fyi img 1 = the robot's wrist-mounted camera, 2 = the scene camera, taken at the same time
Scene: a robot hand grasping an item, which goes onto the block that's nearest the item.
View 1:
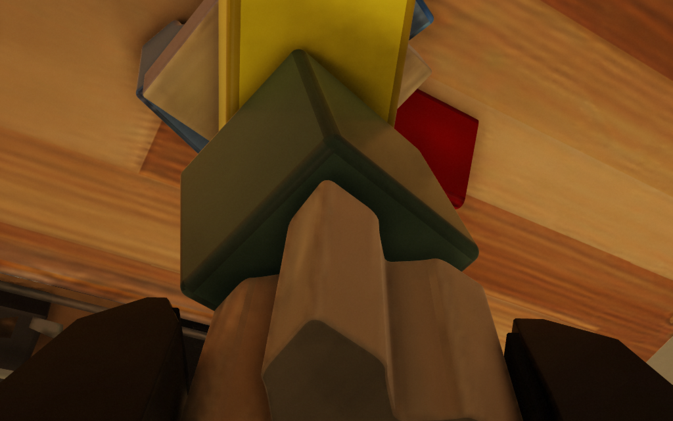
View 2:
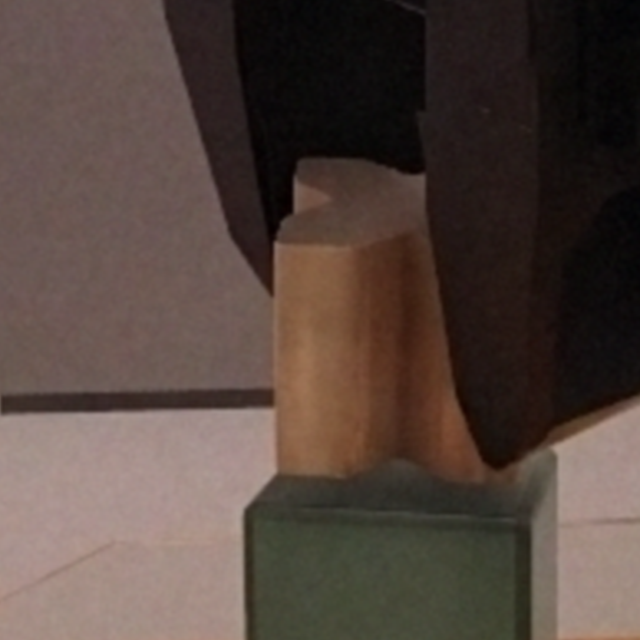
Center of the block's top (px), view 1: (336, 276)
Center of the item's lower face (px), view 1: (345, 301)
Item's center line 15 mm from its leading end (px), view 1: (343, 388)
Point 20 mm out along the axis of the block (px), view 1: (372, 397)
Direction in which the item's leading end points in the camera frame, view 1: [0.03, -0.47, 0.88]
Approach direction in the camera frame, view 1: [-0.19, -0.56, 0.81]
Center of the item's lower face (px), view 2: (404, 423)
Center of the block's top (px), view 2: (407, 472)
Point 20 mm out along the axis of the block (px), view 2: (405, 285)
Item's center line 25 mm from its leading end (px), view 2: (409, 202)
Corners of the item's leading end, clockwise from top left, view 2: (298, 366), (522, 376), (524, 488), (274, 475)
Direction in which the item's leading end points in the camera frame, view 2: [0.02, 0.92, 0.39]
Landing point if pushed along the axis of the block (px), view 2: (404, 472)
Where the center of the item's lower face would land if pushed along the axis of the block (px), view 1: (337, 274)
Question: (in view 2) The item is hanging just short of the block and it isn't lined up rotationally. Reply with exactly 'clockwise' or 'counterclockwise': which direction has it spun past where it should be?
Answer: counterclockwise
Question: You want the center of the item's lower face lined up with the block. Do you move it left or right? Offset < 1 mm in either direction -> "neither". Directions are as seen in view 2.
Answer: neither
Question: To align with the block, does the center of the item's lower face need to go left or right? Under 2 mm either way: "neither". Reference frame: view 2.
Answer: neither
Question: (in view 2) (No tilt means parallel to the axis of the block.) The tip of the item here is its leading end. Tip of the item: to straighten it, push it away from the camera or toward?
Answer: Toward
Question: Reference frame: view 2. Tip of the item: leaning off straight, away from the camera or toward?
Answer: Away
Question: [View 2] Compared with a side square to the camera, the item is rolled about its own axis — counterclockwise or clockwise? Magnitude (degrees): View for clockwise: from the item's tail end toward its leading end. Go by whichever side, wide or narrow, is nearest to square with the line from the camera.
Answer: Clockwise, 2 deg
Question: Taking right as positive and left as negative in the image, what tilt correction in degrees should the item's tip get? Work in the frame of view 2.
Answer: 2°
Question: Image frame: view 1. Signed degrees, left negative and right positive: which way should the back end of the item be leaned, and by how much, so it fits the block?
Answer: +11°
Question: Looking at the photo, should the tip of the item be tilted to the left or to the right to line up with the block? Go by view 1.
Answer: To the left.
